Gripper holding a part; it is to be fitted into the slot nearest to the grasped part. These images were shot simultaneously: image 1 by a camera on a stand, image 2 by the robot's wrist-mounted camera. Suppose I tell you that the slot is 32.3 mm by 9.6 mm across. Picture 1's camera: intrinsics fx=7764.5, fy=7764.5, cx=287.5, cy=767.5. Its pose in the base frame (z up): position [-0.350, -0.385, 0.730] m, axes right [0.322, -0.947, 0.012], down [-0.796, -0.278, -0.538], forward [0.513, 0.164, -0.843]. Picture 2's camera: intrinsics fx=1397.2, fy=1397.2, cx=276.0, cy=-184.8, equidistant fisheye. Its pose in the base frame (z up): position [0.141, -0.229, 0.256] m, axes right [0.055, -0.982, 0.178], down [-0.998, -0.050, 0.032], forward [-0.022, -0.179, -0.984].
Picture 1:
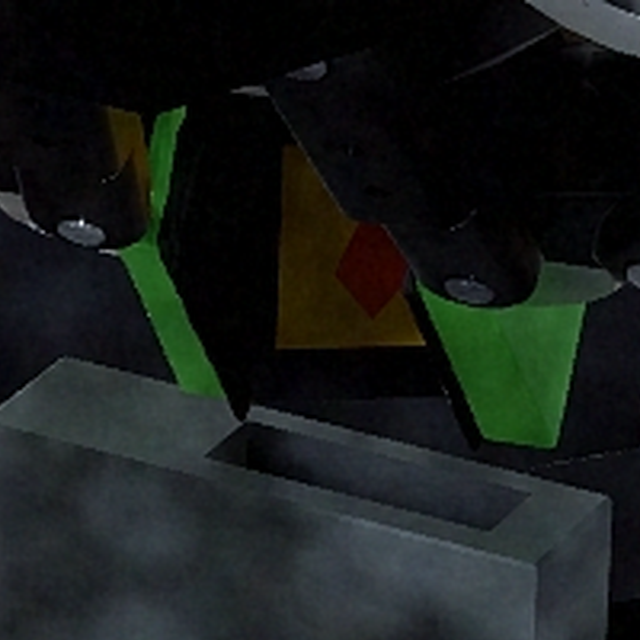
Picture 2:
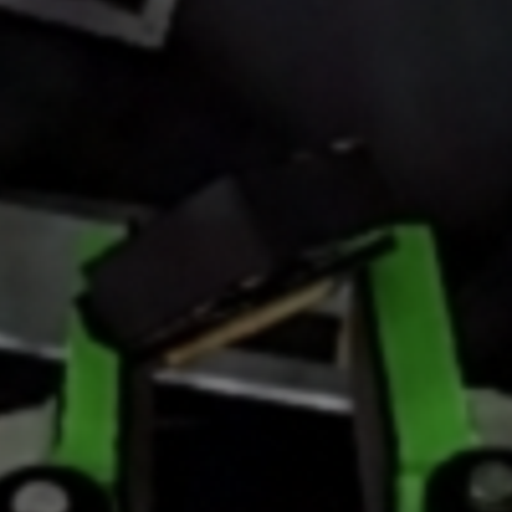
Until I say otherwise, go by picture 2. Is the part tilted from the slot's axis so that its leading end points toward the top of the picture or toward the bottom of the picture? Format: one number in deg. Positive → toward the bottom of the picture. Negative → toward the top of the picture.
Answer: +1
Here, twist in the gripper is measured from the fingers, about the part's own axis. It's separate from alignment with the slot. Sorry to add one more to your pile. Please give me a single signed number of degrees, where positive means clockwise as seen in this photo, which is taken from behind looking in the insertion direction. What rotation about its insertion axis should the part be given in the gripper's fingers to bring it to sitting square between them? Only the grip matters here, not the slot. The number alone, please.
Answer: 23
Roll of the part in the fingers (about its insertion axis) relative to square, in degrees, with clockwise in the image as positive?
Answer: -23°
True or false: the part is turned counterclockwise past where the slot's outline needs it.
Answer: True
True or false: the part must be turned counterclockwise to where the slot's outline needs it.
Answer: False
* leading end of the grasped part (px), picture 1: (363, 383)
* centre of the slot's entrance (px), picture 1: (366, 475)
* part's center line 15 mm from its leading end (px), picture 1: (369, 246)
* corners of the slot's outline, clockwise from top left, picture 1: (202, 457), (247, 419), (532, 493), (489, 532)
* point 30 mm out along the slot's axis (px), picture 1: (374, 203)
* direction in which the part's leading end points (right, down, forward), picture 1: [-0.03, 0.87, 0.48]
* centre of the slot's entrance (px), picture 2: (233, 311)
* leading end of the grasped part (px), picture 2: (230, 306)
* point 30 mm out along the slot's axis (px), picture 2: (237, 287)
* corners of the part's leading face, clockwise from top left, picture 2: (117, 320), (313, 232), (342, 290), (144, 380)
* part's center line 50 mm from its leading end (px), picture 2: (242, 248)
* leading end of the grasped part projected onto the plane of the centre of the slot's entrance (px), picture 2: (229, 313)
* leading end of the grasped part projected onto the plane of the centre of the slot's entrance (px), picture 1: (360, 475)
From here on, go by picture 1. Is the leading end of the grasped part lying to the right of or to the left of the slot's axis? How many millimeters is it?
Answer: left, 0.6 mm
